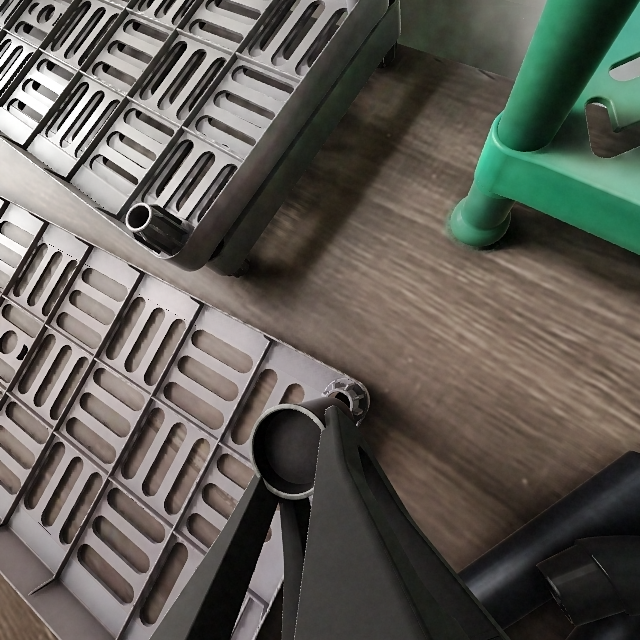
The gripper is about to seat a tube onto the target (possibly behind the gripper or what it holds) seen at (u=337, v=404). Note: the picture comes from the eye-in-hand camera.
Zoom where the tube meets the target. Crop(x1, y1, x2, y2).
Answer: crop(260, 370, 370, 480)
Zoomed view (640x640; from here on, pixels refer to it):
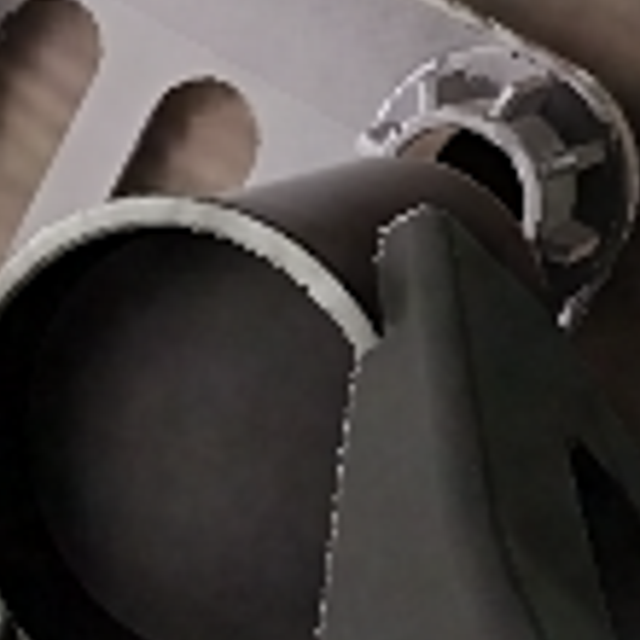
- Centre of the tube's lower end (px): (403, 312)
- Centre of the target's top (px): (453, 200)
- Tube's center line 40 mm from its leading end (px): (165, 471)
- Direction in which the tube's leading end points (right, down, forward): [0.33, 0.10, 0.94]
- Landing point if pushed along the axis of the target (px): (432, 295)
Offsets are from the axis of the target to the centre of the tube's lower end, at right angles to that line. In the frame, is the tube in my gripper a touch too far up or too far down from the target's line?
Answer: down
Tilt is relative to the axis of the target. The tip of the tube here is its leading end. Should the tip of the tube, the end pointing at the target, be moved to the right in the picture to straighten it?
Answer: No
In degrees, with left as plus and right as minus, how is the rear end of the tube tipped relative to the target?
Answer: +6°
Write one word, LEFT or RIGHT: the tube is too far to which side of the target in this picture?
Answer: LEFT
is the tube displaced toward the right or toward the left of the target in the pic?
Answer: toward the left
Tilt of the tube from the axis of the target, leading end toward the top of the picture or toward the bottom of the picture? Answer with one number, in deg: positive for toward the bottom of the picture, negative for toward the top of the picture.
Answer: -5
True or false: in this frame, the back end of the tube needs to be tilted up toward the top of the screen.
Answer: True
